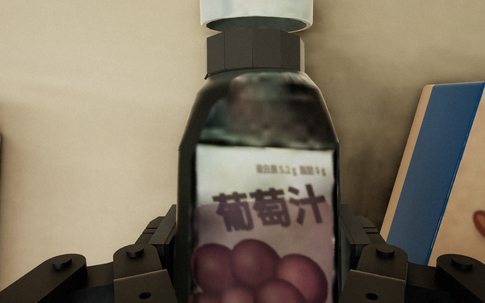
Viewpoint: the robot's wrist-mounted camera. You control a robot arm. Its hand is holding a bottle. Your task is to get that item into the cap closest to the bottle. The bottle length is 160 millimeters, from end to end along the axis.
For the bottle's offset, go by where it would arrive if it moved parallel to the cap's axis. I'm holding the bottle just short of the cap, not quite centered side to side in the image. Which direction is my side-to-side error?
Leftward.
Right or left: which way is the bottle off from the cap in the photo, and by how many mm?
Left, 0.9 mm
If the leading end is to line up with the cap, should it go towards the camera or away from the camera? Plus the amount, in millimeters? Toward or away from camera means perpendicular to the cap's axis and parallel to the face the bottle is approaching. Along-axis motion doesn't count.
5.9 mm away
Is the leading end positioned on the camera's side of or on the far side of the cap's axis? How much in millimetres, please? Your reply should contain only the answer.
5.9 mm to the camera's side
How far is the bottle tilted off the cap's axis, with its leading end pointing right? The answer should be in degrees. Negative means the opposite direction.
-1
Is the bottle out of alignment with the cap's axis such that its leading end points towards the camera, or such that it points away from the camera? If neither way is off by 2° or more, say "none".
Away
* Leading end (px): [253, 44]
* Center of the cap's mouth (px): [256, 26]
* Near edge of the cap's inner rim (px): [256, 15]
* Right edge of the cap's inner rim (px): [306, 26]
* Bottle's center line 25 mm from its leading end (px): [254, 111]
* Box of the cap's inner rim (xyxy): [206, 16, 306, 33]
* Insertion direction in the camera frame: [0.00, -0.99, -0.13]
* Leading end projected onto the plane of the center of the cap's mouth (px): [254, 23]
